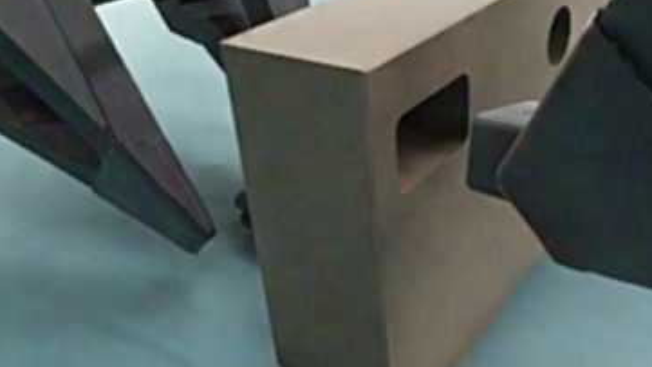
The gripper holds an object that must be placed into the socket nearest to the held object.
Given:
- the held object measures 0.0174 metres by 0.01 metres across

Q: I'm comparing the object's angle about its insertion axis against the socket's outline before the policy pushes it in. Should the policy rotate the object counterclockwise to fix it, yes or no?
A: Yes.
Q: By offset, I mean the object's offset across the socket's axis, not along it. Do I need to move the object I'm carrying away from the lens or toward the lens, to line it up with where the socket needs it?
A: I need to move it toward the lens.
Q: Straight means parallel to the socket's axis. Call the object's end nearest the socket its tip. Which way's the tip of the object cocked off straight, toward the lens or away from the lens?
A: Away
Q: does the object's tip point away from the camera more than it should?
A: yes
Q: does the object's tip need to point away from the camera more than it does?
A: no
